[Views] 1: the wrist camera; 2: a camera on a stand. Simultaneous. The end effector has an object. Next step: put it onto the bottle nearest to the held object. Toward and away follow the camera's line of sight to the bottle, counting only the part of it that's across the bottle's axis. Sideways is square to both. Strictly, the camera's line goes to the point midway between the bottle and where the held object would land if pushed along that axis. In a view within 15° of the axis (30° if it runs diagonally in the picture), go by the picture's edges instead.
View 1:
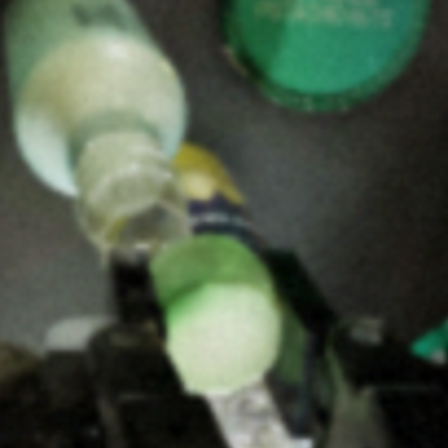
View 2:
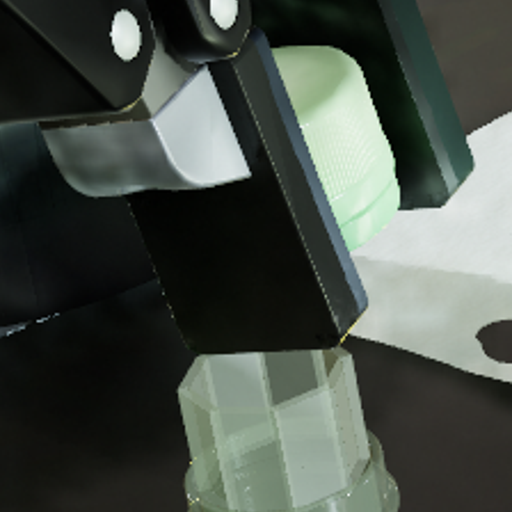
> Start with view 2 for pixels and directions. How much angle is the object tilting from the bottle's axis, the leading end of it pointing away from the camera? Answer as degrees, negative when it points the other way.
0

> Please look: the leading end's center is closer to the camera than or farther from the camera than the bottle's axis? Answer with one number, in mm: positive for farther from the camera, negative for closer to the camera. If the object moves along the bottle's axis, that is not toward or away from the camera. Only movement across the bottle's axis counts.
+6
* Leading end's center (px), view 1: (202, 292)
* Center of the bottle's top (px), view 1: (145, 241)
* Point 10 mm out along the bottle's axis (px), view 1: (154, 267)
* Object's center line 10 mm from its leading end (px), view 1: (211, 317)
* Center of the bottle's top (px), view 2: (264, 372)
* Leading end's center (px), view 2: (298, 224)
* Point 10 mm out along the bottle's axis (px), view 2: (249, 297)
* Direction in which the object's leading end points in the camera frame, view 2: [0.26, 0.84, 0.48]
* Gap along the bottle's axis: 15 mm
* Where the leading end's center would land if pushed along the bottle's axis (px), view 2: (320, 338)
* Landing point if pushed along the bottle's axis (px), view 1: (185, 252)

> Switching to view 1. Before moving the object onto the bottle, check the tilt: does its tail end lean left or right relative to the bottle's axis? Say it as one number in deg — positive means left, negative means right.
+1
